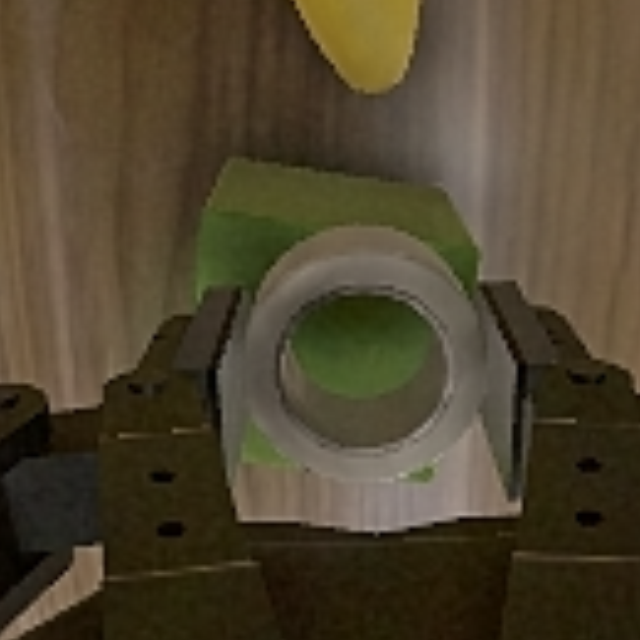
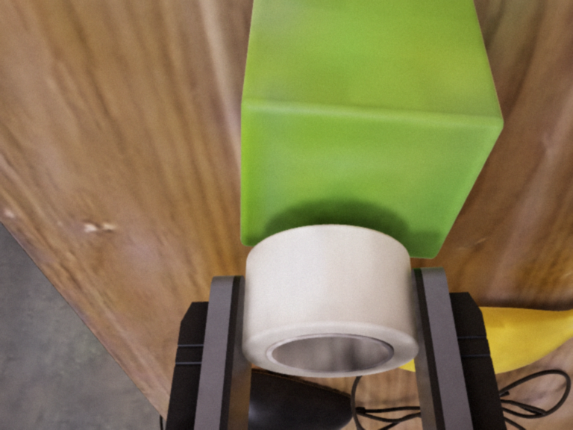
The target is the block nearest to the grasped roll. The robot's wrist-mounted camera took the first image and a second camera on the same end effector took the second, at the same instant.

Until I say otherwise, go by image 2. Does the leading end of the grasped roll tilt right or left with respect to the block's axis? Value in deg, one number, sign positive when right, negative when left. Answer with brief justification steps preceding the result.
Leading end at (327, 262)
20 mm back along its center line: (329, 342)
If it were straight, that would be at (327, 339)
The difference has a component of 1.5 px right
At about 4.42 px/mm, that's 1.5 / 4.42 = 0.3 mm
Its tail end leans asin(0.3 / 20) = 1° that way, so its leading end points left
Answer: -1

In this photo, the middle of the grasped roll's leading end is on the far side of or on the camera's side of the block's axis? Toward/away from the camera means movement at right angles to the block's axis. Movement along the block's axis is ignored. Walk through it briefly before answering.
Image 2: leading end at (327, 262), block at (354, 195)
Image 1: leading end at (360, 330), block at (323, 359)
Let g be the gap along the axis, d the offset away from image 2's camera, and s the offset to the right in image 2
s ≈ -6.8 mm
In image 2 it looks 16.2 mm out along the axis: 0.79 g + 0.61 d + 0.02 s = 16.2
In image 1 it looks -5.2 mm out along the axis: 0.42 g - 0.91 d = -5.2
Solving: g = 12.0 mm, d = 11.2 mm
Answer: far side

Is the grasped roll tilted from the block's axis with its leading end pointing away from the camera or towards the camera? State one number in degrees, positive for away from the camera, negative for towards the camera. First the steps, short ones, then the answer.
If it were straight, the grasped roll would be seen about 59° from end-on
It's seen about 64° from end-on
Its tail end leans 64 - 59 = 5° away from the camera, so its leading end points towards the camera
Answer: -5

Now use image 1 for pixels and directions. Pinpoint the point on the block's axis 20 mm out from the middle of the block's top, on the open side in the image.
(324, 405)

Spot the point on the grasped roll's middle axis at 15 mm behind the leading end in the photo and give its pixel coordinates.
(363, 356)

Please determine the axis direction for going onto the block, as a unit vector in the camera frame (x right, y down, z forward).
[-0.06, -0.15, 0.99]

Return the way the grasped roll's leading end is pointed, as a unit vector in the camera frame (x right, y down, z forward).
[-0.04, -0.05, 1.00]

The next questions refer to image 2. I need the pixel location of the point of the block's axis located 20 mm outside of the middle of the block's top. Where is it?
(356, 267)

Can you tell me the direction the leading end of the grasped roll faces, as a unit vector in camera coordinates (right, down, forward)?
[0.01, -0.86, 0.50]

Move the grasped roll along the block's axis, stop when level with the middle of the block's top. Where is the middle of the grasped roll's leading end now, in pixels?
(327, 223)

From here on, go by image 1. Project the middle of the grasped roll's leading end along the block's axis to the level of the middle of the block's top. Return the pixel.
(358, 306)

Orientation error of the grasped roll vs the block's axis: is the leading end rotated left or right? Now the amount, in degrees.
1 degree right

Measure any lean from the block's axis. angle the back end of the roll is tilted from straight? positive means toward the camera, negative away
+6°

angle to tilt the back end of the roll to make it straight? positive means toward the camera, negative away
-6°
